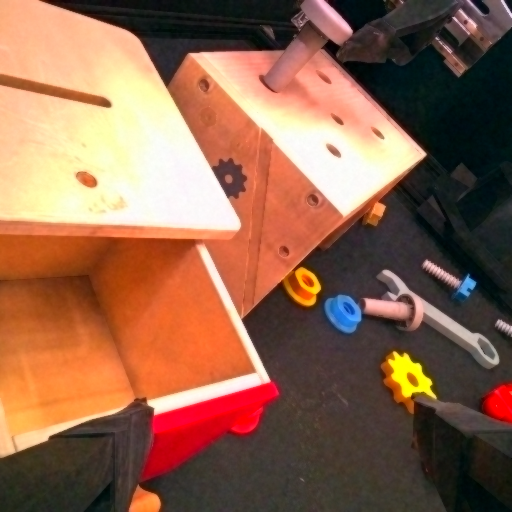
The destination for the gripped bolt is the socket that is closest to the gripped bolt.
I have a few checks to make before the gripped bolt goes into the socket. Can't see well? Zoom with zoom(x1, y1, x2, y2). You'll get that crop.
zoom(250, 10, 350, 110)
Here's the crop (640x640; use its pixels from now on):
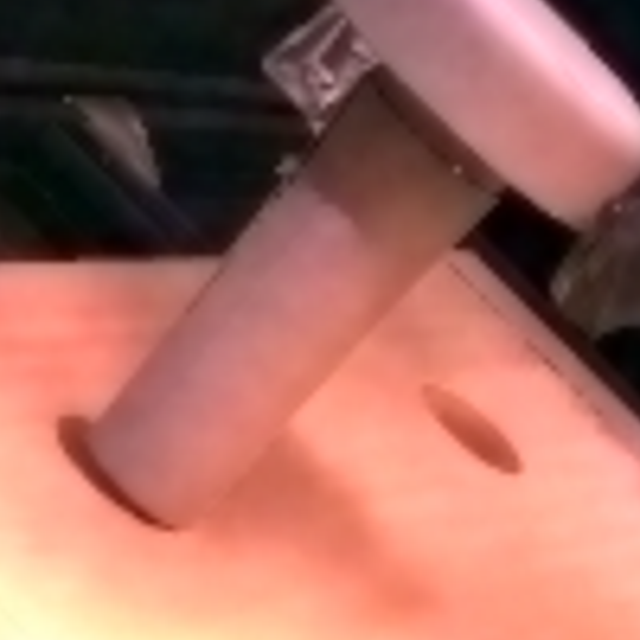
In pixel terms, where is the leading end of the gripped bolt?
(137, 483)
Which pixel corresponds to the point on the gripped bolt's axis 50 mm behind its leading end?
(488, 67)
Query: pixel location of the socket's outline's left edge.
(58, 418)
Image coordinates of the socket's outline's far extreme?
(140, 450)
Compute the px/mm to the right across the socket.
10.3
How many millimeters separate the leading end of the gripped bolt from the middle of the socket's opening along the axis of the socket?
1.1 mm
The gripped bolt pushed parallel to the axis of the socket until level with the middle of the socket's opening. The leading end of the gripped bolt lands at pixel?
(130, 492)
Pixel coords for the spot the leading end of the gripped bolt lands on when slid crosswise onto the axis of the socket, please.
(129, 464)
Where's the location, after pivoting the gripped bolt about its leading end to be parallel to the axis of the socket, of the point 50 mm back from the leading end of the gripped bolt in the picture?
(465, 57)
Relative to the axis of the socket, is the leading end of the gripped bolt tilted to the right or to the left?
left
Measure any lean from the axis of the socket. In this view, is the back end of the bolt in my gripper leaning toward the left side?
No
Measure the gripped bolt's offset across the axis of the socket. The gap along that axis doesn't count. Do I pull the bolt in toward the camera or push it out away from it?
Push it out away from the camera, 2.9 mm.
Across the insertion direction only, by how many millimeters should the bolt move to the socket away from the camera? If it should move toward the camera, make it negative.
+2.9 mm
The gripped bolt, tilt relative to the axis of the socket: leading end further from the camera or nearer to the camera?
nearer
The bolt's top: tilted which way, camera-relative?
Away from the camera.
